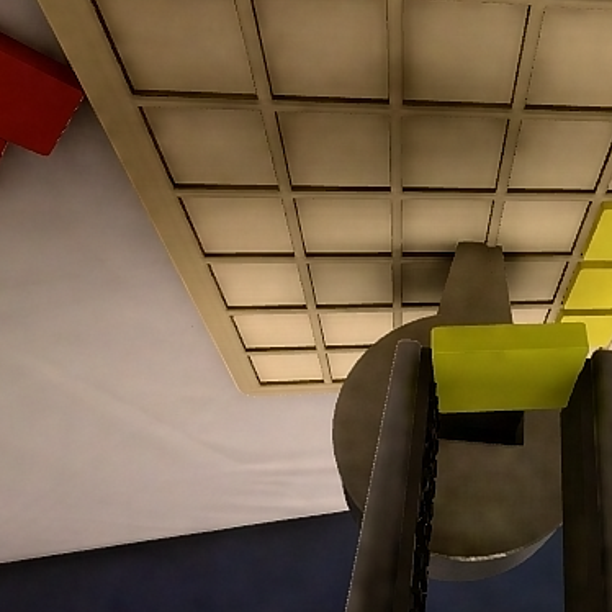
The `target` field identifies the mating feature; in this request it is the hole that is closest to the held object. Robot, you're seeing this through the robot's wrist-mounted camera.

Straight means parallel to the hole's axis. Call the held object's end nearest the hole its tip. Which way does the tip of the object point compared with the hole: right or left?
Right
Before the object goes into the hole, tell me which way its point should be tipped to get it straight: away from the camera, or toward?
Toward
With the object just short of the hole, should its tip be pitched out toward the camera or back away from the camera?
Out toward the camera
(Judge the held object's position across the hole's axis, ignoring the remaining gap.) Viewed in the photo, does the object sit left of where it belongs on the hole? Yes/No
No
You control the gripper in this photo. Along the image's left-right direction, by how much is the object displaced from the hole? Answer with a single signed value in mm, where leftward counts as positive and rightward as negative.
-5.9 mm
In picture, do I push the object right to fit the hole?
No
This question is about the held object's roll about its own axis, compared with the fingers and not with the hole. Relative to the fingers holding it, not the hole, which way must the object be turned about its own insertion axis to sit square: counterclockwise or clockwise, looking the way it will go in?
Clockwise
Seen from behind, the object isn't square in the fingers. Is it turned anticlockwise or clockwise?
anticlockwise
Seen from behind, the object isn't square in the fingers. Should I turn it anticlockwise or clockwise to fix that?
clockwise
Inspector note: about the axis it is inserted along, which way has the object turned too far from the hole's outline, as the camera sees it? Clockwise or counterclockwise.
counterclockwise
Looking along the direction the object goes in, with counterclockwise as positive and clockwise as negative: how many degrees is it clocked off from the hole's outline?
6°
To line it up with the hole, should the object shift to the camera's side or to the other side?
the other side
